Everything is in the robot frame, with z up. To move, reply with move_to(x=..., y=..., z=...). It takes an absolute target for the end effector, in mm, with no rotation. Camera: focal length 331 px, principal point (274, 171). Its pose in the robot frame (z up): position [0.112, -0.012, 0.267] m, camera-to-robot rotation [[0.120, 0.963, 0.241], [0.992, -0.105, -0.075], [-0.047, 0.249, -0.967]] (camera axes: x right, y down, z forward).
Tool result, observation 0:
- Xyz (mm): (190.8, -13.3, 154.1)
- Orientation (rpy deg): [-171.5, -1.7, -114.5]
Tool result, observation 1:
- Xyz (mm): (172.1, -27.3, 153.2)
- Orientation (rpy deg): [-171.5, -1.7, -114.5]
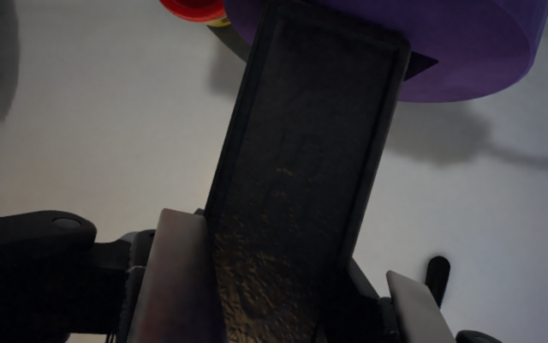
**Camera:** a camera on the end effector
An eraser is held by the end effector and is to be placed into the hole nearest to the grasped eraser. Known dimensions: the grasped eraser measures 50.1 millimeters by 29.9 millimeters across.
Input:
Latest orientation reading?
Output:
[-171.5, -1.7, -114.5]
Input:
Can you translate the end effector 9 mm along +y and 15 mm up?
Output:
move_to(x=172.1, y=-18.3, z=168.2)
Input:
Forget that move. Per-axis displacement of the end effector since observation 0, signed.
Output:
(-18.7, -14.0, -0.9)
